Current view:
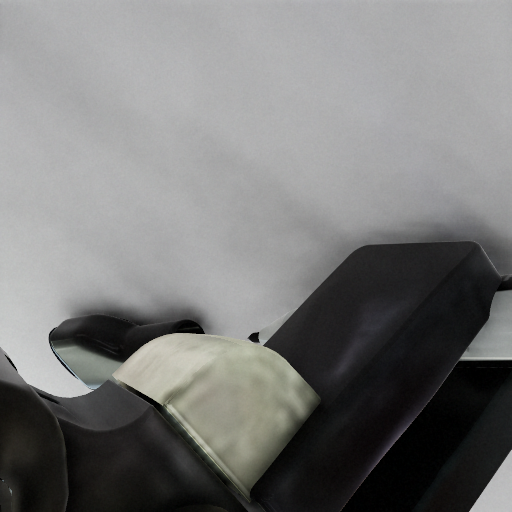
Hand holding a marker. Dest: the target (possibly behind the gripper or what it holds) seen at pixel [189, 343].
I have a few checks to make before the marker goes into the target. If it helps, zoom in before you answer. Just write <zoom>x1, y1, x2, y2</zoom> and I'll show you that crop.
<zoom>120, 280, 290, 450</zoom>
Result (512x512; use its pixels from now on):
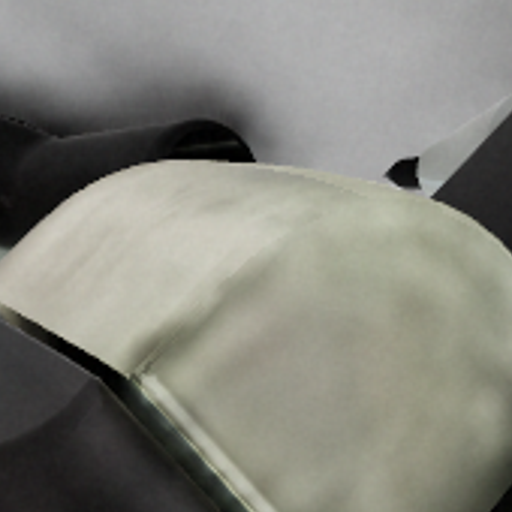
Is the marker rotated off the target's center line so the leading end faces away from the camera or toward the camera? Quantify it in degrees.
Away, 8°
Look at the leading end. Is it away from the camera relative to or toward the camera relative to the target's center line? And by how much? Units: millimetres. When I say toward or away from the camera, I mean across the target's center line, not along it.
Toward, 3.4 mm
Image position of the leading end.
(382, 175)
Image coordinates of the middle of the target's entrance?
(210, 190)
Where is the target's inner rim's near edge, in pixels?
(160, 195)
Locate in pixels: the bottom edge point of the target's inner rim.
(215, 254)
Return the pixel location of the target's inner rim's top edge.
(204, 127)
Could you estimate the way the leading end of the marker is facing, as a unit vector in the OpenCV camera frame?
[-0.63, 0.15, 0.76]
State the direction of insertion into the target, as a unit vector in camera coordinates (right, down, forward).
[-0.72, 0.17, 0.67]
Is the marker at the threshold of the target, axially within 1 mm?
No
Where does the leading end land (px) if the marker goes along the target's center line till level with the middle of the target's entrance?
(172, 196)
